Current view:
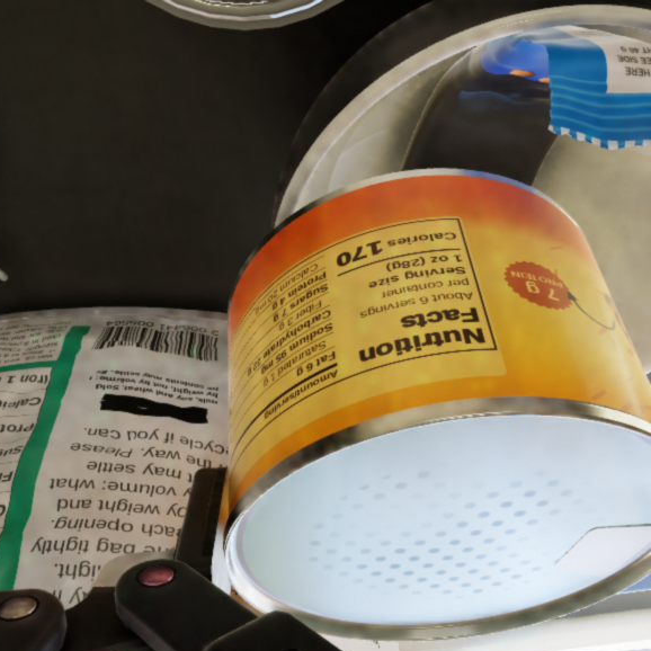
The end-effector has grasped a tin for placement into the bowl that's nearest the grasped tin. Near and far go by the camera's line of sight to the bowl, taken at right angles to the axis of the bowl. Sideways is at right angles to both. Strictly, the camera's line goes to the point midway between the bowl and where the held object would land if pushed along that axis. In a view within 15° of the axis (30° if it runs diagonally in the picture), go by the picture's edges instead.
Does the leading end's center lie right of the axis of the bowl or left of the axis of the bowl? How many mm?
Left, 28.1 mm
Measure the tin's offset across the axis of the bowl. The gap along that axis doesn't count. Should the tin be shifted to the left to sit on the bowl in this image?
No
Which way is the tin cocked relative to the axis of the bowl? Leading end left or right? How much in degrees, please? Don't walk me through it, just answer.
Right, 0.6 degrees
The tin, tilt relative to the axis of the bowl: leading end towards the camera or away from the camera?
Towards
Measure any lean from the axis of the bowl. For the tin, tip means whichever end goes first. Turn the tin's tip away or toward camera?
away
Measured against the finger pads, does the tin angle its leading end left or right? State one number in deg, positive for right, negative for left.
-2.1
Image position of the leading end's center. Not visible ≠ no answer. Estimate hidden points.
(408, 318)
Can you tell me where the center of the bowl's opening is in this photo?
(523, 264)
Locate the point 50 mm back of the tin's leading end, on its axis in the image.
(447, 507)
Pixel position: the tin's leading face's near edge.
(355, 181)
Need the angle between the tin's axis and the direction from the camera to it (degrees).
47.8 degrees
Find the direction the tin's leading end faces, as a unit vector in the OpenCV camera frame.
[-0.05, -0.76, 0.65]
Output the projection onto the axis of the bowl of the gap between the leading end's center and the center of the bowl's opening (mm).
6.7 mm
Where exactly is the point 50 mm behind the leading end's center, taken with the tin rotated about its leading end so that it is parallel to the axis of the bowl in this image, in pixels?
(446, 499)
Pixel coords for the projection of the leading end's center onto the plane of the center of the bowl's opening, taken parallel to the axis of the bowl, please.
(404, 298)
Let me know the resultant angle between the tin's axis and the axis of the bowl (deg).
3.4 degrees
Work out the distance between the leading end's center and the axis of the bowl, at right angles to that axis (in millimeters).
28.1 mm
